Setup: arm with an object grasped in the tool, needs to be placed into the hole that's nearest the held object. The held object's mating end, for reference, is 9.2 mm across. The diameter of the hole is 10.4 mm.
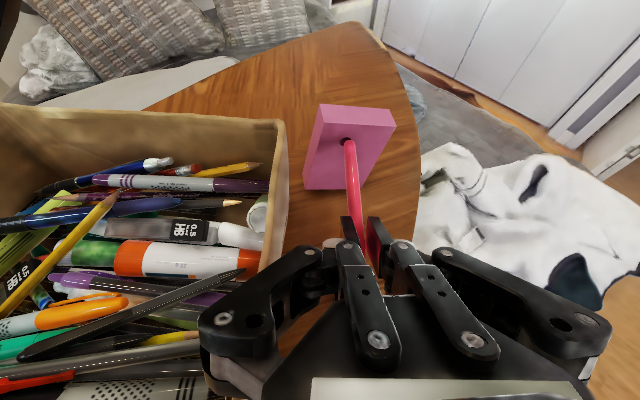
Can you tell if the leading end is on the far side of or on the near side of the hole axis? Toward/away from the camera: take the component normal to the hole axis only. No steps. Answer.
Near side

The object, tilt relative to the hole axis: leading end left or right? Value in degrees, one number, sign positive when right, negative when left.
+9
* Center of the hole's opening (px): [345, 141]
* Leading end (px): [349, 142]
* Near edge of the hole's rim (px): [344, 137]
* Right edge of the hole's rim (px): [351, 139]
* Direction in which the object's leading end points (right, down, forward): [0.00, -0.85, 0.52]
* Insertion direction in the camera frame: [-0.16, -0.83, 0.53]
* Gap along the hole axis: 7.2 mm
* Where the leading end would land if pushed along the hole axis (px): [347, 135]
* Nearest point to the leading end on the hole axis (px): [347, 148]
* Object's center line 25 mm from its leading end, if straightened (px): [356, 166]
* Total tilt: 9°
